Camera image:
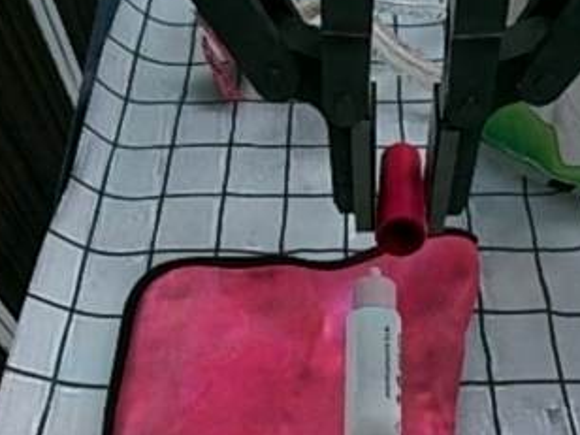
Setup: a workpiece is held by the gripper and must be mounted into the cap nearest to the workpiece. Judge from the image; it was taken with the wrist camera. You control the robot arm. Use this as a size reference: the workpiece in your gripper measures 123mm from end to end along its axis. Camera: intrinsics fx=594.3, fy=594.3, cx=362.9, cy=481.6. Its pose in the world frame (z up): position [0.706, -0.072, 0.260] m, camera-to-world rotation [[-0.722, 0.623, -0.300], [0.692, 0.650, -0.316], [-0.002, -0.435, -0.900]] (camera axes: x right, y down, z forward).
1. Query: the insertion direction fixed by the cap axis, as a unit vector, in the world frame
[-0.71, -0.70, 0.00]

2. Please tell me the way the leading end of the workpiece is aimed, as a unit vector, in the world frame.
[-0.67, -0.69, 0.27]

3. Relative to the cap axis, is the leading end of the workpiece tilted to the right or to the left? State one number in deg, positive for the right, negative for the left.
-1

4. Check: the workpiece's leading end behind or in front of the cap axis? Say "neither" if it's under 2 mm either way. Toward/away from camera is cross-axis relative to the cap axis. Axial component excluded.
in front

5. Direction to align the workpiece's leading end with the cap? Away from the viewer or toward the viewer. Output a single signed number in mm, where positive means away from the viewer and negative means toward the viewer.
+8.6

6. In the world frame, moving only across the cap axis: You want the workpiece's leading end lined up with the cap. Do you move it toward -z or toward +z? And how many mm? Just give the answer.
-z, 8.4 mm

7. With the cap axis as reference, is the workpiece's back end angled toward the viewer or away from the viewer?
away

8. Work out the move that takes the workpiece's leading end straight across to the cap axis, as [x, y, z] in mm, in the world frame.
[-5.8, 5.8, -8.4]
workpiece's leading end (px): (373, 267)
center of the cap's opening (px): (400, 237)
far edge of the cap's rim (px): (400, 255)
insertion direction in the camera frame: [0.03, -0.90, 0.43]
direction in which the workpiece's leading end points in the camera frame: [0.01, -0.98, 0.17]
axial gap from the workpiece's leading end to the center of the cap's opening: 21.3 mm
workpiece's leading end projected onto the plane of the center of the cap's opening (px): (374, 214)
